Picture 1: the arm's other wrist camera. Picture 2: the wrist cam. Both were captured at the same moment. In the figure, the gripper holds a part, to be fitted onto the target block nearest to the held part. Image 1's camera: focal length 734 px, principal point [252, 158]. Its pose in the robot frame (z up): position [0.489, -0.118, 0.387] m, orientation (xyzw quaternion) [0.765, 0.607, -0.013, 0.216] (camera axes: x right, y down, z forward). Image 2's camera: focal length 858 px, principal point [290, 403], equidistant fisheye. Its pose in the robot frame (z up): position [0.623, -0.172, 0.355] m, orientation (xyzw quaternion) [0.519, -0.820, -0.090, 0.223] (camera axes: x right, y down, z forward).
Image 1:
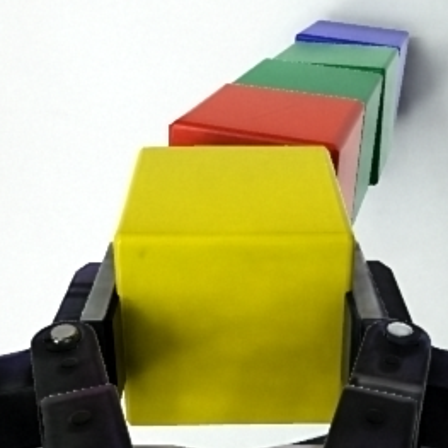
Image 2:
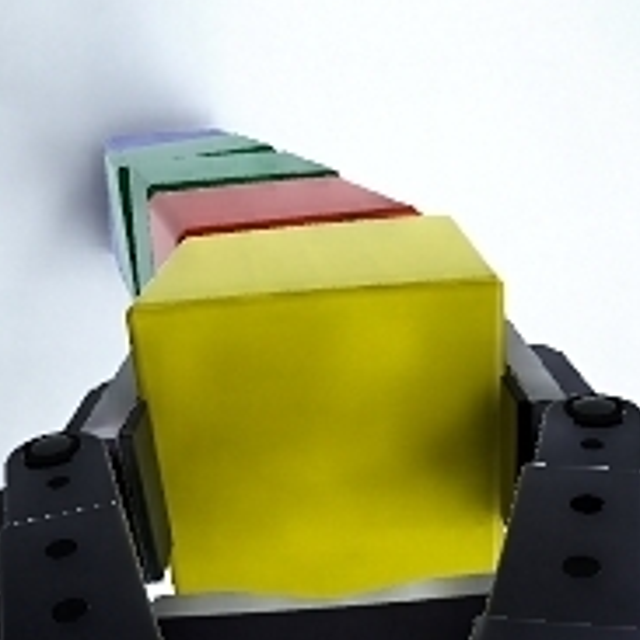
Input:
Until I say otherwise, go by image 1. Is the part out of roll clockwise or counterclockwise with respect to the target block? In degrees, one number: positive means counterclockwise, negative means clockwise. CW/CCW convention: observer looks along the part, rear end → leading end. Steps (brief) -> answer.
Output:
Across its leading end, its midline runs from [142, 229] to [324, 228]
Matched to the target block, that would run from [142, 225] to [324, 232]
So it's rolled about 3° counterclockwise
So: 3

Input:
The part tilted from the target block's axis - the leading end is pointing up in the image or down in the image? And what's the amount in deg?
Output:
3° up

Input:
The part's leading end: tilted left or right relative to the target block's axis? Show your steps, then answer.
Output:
Leading end at [233, 228]
50 mm back along its center line: [231, 336]
If it were straight, that would be at [162, 322]
The difference has a component of 65.5 px right
At about 4.45 px/mm, that's 65.5 / 4.45 = 14.7 mm
Its rear end leans asin(14.7 / 50) = 17° that way, so its leading end points left
So: left
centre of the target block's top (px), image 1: [245, 216]
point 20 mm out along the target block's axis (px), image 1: [223, 245]
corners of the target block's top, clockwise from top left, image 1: [166, 122], [339, 148], [323, 307], [163, 275]
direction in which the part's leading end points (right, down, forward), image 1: [-0.01, -0.37, 0.93]
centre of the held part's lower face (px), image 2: [327, 351]
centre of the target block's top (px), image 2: [310, 338]
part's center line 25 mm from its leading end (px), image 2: [330, 401]
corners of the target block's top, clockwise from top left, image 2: [175, 231], [426, 207], [423, 428], [198, 467]
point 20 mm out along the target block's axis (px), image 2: [343, 373]
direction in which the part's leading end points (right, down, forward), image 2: [0.03, -0.38, 0.92]
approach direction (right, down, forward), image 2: [-0.27, -0.38, 0.88]
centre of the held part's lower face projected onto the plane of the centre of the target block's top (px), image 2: [313, 336]
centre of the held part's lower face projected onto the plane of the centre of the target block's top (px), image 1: [243, 216]

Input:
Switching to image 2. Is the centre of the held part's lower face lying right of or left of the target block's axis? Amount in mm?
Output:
0.6 mm right
